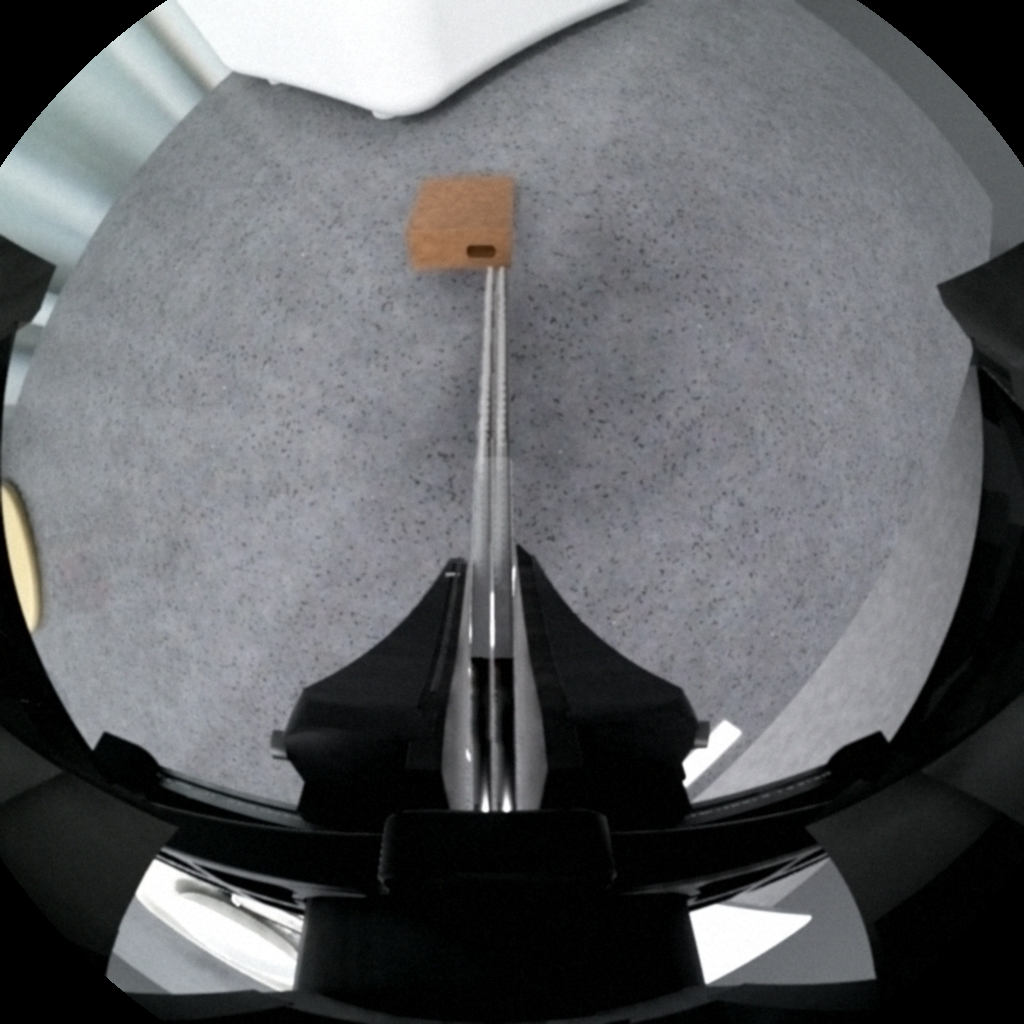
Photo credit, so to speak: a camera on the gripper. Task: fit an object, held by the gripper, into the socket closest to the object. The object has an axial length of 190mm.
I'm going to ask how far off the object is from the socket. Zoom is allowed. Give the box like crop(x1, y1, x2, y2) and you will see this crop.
crop(430, 230, 550, 350)
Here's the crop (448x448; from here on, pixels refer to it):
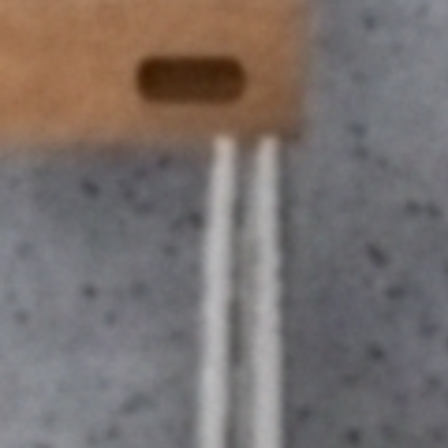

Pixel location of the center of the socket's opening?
(190, 80)

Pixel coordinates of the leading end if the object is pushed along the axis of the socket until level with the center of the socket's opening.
(253, 79)

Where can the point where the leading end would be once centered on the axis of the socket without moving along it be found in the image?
(183, 147)

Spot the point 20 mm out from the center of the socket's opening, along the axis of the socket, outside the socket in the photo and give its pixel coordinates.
(179, 194)

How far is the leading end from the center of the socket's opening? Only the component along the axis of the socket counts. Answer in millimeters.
12.2 mm

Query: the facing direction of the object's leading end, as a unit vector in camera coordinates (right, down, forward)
[0.00, -0.98, 0.18]

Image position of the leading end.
(249, 146)

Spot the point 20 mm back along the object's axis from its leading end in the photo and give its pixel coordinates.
(245, 294)

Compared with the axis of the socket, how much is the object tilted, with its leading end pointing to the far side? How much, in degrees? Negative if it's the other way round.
-9

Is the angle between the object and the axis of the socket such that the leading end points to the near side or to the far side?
Near side
